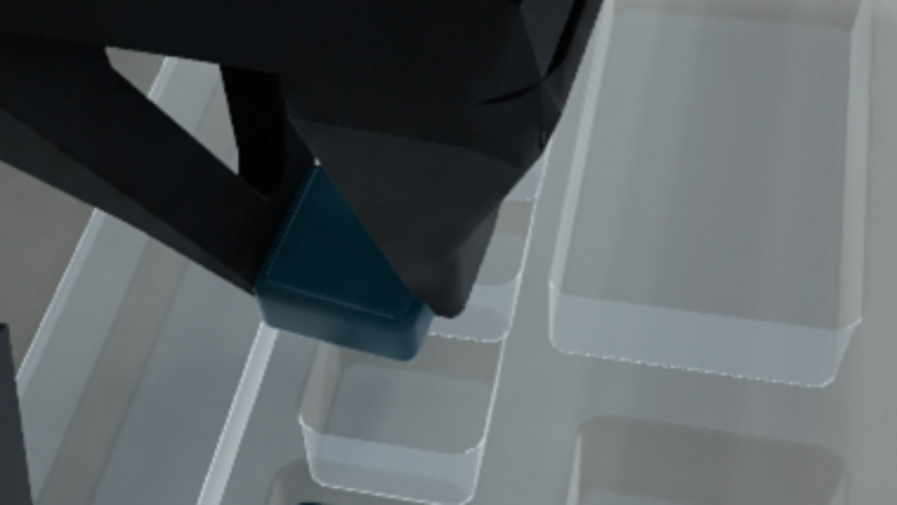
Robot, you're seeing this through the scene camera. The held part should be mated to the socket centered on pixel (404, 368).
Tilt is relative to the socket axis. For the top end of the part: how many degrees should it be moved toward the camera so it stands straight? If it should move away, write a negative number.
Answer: -10.3°
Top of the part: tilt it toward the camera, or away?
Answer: Away
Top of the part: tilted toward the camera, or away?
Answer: Toward
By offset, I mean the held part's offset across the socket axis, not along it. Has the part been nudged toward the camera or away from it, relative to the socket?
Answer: Away from it
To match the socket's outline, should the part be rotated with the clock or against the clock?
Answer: against
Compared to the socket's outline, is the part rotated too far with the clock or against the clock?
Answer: with
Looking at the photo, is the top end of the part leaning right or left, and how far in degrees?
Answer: Left, 4.2°
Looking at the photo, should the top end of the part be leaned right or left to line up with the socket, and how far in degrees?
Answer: Right, 4.2°
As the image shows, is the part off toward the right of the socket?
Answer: No
